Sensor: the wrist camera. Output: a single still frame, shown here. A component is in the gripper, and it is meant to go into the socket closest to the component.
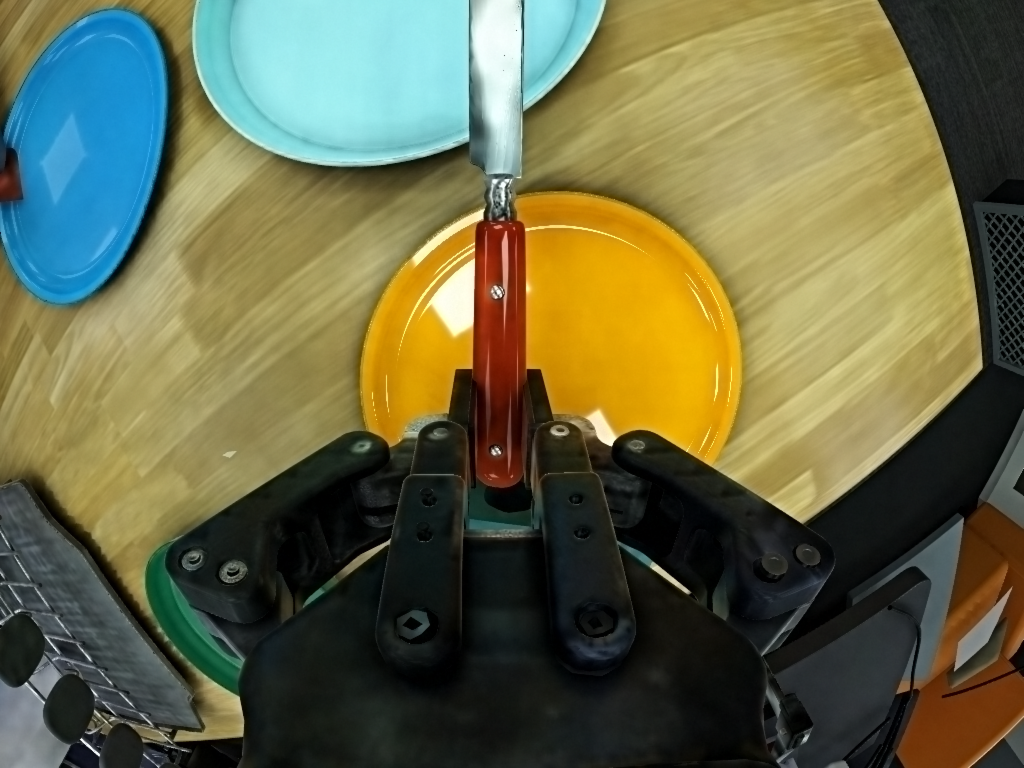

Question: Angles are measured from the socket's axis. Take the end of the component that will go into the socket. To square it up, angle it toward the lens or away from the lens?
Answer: Away from the lens
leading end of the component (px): (499, 484)
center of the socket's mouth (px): (510, 495)
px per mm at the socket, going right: 2.8
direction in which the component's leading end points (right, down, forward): [-0.01, 0.94, 0.35]
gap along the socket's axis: 6 mm
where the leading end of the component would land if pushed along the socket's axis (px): (499, 495)
